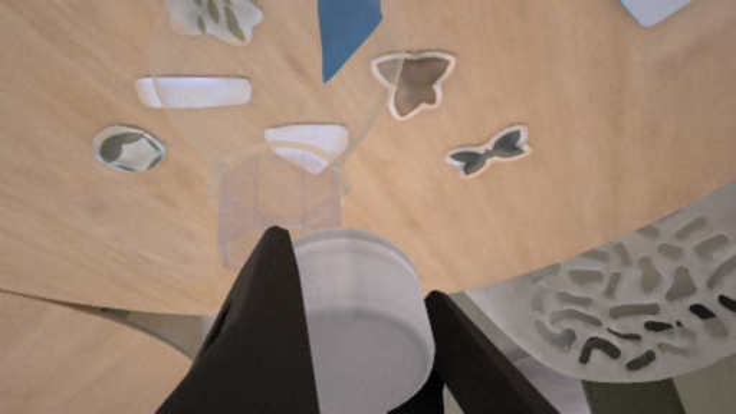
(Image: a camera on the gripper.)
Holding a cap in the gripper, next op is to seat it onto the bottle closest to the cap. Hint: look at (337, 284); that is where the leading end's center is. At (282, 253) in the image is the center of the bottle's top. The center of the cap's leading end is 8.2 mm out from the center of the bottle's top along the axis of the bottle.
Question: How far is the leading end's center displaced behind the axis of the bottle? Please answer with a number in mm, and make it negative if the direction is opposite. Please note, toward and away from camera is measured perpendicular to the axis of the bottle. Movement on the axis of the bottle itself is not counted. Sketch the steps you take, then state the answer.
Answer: Leading end at (337, 284), bottle at (282, 253)
Gap along the axis ≈ 8.2 mm
Pushed straight on, it lands at (335, 248)
Its miss has a component of 2.6 px toward the viewer
Scale that way ≈ 2.22 px/mm
Offset = 2.6 / 2.22 = 1.2 mm
So: -1.2

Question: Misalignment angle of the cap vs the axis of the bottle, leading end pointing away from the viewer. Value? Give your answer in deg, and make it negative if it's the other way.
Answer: 22

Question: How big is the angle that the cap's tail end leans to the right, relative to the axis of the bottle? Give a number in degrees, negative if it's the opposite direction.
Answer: -2

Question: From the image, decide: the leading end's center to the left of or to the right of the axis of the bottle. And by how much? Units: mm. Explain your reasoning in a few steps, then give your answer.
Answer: Leading end at (337, 284), bottle at (282, 253)
Gap along the axis ≈ 8.2 mm
Pushed straight on, it lands at (335, 248)
Its miss has a component of 53.4 px to the right
Scale that way ≈ 4.78 px/mm
Offset = 53.4 / 4.78 = 11.2 mm
So: 11.2 mm right

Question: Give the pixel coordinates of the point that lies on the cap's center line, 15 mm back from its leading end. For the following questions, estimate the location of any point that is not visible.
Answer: (341, 342)

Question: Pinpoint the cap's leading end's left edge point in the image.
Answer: (259, 287)

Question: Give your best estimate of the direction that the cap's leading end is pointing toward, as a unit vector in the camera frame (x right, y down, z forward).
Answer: [-0.08, -0.58, 0.81]

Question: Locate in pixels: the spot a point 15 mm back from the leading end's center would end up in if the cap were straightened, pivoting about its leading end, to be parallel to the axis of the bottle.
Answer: (343, 357)

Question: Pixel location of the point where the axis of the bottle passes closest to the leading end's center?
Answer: (282, 289)
